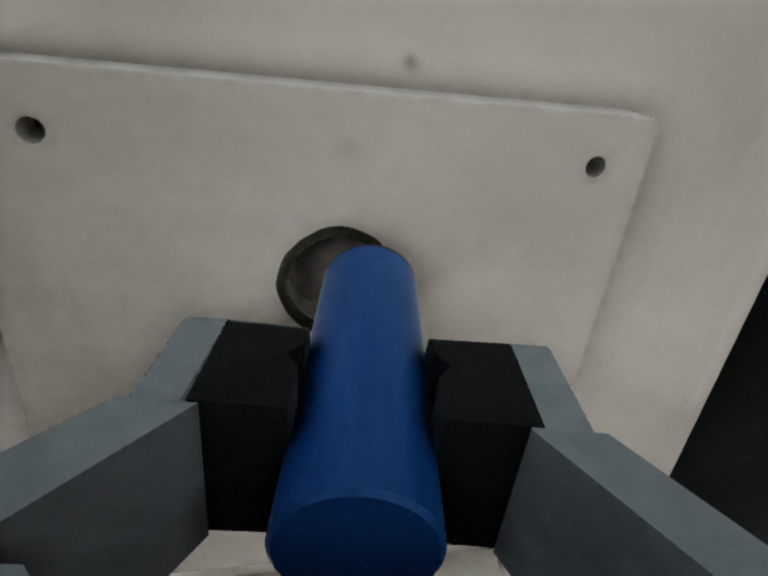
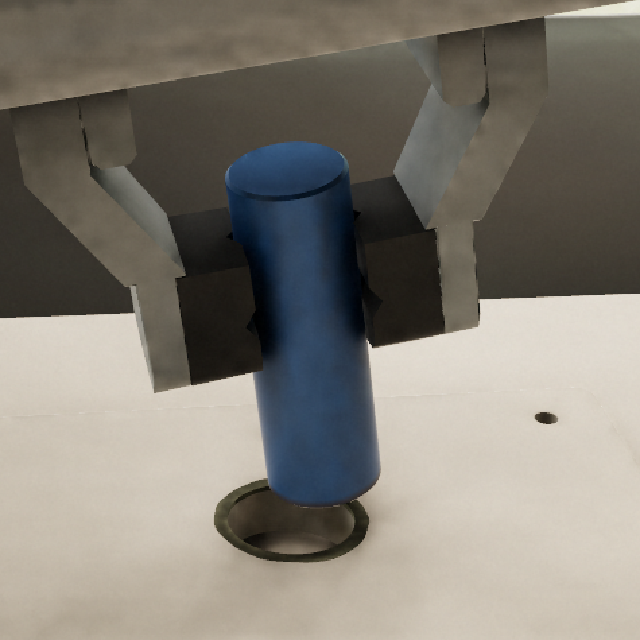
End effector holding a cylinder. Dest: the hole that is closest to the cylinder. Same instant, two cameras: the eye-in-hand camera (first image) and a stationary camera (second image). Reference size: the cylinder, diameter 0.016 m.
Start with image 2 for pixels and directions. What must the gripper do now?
Tilt the cylinder's back end 9.2° right and 4.7° farther from the camera, pivoting on its leading end. Shift the cylinder 0.004 m left and 0.003 m closer to the camera. Then push it straight in.
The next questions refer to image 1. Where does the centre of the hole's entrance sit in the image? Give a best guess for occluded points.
(337, 283)
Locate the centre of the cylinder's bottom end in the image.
(369, 285)
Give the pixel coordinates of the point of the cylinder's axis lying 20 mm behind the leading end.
(366, 354)
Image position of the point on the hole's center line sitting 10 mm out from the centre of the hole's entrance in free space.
(343, 310)
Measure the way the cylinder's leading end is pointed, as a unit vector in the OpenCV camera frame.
[0.00, -0.48, 0.88]
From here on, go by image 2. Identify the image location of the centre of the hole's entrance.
(291, 518)
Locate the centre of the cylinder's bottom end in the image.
(324, 476)
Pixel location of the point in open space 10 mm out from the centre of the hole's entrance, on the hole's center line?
(295, 457)
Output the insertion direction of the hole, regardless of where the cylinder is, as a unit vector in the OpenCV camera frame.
[-0.09, 0.90, 0.42]
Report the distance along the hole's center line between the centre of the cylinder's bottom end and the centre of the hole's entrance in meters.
0.005 m
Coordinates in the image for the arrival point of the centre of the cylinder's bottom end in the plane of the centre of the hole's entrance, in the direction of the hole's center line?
(322, 507)
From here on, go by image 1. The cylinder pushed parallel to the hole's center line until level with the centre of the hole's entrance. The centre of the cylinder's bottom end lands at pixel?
(365, 272)
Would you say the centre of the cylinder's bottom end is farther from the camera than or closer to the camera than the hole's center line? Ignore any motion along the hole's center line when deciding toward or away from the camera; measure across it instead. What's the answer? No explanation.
Closer
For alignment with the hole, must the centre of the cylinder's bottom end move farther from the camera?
Yes
